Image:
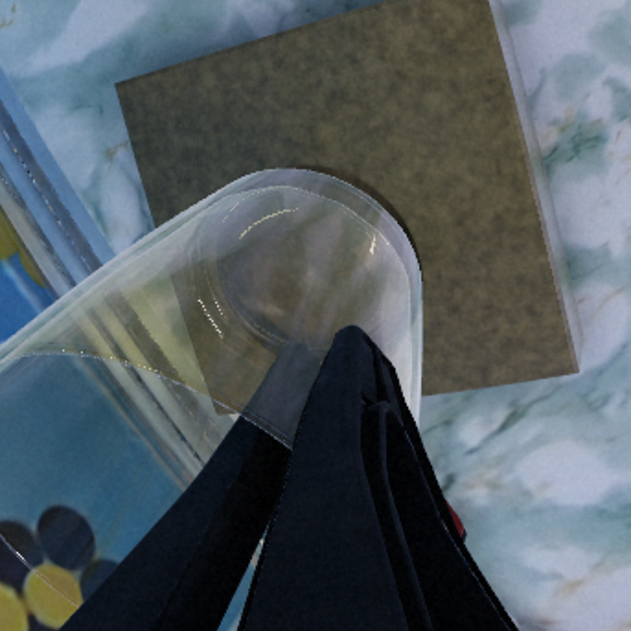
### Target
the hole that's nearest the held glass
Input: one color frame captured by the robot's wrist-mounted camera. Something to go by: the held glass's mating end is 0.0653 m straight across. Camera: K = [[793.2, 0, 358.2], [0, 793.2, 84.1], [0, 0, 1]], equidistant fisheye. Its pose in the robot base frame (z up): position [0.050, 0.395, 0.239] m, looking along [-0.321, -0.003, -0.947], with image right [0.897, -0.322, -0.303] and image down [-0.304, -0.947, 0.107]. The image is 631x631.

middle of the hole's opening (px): (314, 272)
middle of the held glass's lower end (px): (305, 273)
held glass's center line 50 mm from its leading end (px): (237, 394)
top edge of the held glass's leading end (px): (296, 166)
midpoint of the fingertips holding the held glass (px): (339, 363)
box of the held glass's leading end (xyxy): [197, 166, 421, 365]
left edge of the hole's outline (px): (216, 259)
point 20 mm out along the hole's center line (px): (289, 295)
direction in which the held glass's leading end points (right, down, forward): [0.22, -0.30, 0.93]
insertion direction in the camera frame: [0.30, -0.11, 0.95]
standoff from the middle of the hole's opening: 31.2 mm
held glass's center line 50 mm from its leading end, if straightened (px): (215, 351)
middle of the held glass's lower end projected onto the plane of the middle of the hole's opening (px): (343, 239)
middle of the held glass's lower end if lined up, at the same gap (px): (272, 309)
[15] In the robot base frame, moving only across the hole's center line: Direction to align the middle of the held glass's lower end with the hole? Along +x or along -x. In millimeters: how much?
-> -x, 12.8 mm
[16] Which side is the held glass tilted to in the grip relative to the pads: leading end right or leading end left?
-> right
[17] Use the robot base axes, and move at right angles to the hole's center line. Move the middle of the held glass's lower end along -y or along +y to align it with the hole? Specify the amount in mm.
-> -y, 7.7 mm
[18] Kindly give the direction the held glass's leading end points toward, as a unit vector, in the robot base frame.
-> [0.00, 0.21, -0.98]
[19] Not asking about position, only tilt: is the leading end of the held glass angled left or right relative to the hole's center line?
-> left
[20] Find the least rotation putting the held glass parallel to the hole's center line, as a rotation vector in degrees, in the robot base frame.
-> [-12, 0, 0]
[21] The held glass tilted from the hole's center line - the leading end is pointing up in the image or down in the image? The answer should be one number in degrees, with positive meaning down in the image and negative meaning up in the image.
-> -11.5
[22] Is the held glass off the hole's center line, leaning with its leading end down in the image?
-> no
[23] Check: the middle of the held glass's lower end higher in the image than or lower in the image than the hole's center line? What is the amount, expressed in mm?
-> higher, 11.6 mm
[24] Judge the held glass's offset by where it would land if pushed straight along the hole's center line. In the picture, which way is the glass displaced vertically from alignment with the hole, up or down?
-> Up
